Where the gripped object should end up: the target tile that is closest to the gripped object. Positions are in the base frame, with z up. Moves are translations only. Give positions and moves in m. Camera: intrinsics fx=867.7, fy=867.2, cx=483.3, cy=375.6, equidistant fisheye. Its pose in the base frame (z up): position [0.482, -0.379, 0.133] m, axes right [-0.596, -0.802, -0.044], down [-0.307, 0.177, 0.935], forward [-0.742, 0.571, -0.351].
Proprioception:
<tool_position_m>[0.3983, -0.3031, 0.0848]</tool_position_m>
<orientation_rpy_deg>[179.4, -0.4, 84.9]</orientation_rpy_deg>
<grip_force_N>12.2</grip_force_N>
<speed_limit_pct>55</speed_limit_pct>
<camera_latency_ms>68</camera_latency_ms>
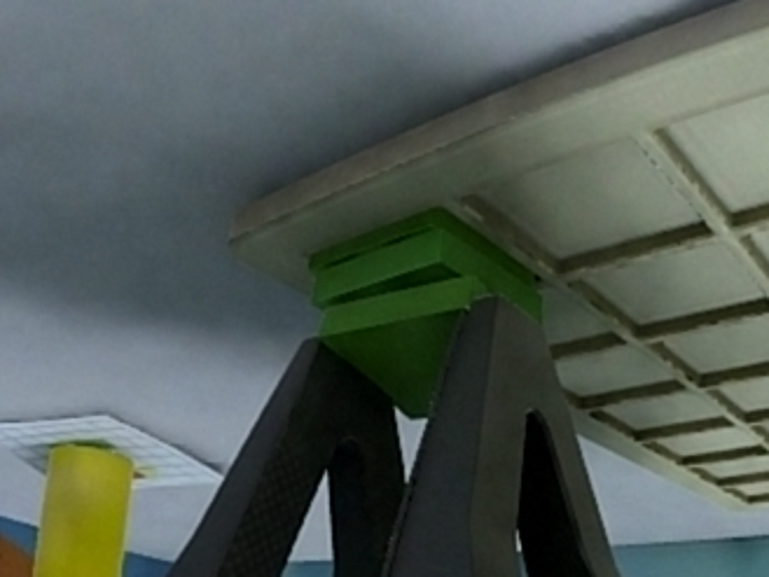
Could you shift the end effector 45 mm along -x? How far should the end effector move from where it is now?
[-0.0450, 0.0000, 0.0000]
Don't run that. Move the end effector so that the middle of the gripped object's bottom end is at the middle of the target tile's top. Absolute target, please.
[0.3987, -0.3002, 0.0805]
